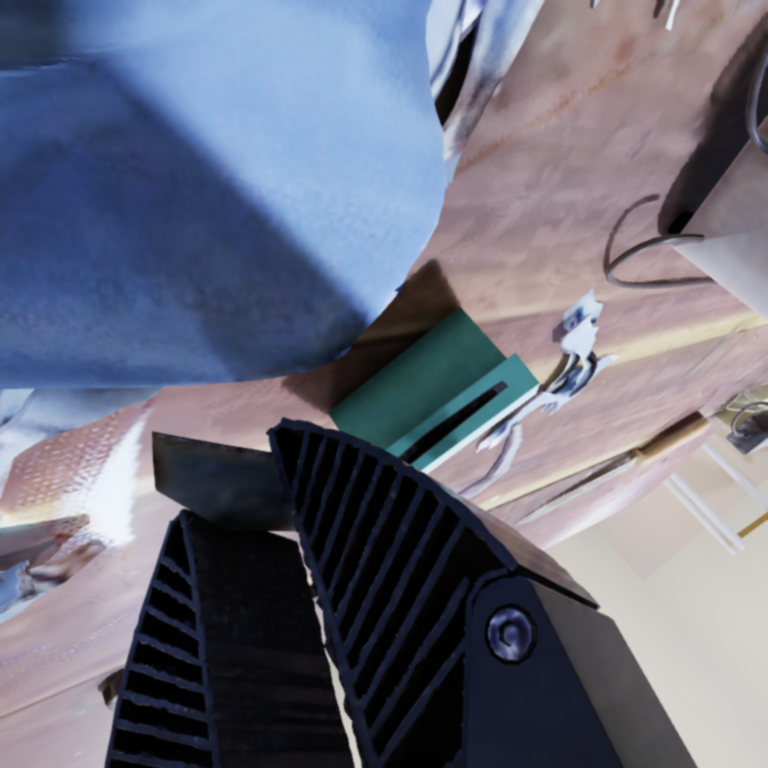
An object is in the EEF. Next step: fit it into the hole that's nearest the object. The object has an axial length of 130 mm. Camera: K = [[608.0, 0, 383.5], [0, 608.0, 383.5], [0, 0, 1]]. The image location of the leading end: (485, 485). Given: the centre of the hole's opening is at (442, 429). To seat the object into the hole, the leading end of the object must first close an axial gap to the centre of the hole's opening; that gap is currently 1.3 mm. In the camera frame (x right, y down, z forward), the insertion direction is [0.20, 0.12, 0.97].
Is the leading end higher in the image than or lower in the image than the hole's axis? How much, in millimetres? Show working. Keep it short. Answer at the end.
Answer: Leading end at (485, 485), hole at (442, 429)
Gap along the axis ≈ 1.3 mm
Pushed straight in, it lands at (485, 485)
Its miss has a component of 55.7 px down in the image
Scale that way ≈ 3.17 px/mm
Offset = 55.7 / 3.17 = 17.6 mm
Answer: Lower, 17.6 mm

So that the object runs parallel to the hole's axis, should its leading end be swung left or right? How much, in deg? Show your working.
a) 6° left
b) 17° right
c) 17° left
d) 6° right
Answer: Leading end at (485, 485)
50 mm back along its center line: (414, 480)
If it were straight, that would be at (476, 494)
The difference has a component of 63.4 px left
At about 4.23 px/mm, that's 63.4 / 4.23 = 15.0 mm
Its tail end leans asin(15.0 / 50) = 17° that way, so its leading end points right
Answer: c

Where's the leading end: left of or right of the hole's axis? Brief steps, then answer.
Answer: Leading end at (485, 485), hole at (442, 429)
Gap along the axis ≈ 1.3 mm
Pushed straight in, it lands at (485, 485)
Its miss has a component of 42.9 px right
Scale that way ≈ 3.17 px/mm
Offset = 42.9 / 3.17 = 13.5 mm
Answer: Right

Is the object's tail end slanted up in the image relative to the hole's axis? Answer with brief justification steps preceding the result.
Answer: Leading end at (485, 485)
50 mm back along its center line: (414, 480)
If it were straight, that would be at (476, 494)
The difference has a component of 13.4 px up in the image
At about 4.29 px/mm, that's 13.4 / 4.29 = 3.1 mm
Its tail end leans asin(3.1 / 50) = 4° that way, so its leading end points down in the image
Answer: Yes
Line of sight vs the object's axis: 20°
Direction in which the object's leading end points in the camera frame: [0.49, 0.17, 0.86]
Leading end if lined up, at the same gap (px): (441, 429)
